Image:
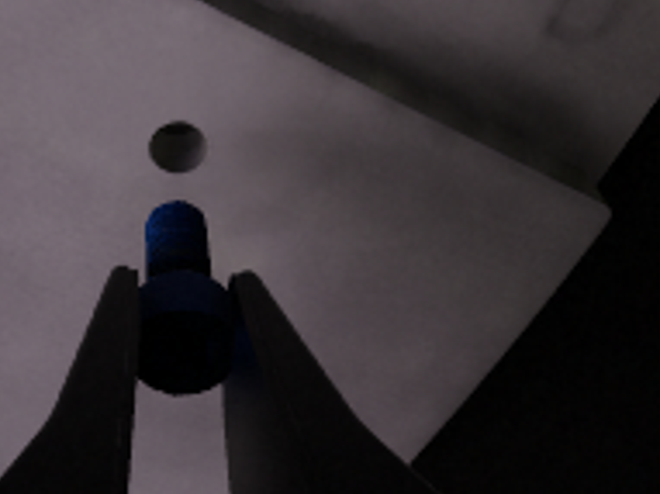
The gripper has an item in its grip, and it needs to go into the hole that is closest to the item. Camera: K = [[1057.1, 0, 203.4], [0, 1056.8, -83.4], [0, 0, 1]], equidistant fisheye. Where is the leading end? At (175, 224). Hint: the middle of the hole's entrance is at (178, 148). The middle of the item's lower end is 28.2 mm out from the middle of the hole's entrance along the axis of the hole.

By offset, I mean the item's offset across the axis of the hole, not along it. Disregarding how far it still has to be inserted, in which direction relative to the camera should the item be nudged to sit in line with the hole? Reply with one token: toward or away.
away
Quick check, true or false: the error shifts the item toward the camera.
True
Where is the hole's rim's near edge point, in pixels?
(178, 123)
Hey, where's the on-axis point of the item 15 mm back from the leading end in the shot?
(178, 287)
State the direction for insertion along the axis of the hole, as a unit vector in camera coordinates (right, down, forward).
[-0.03, -0.27, 0.96]
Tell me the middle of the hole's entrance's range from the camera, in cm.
16.9 cm
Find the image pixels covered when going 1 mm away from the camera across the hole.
5.5
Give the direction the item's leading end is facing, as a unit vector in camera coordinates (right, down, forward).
[-0.05, -0.26, 0.97]
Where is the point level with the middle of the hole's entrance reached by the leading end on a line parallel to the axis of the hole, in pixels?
(174, 130)
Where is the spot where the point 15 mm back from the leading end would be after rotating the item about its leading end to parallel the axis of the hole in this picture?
(177, 288)
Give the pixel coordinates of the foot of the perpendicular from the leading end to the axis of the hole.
(181, 244)
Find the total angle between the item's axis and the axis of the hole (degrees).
0.9
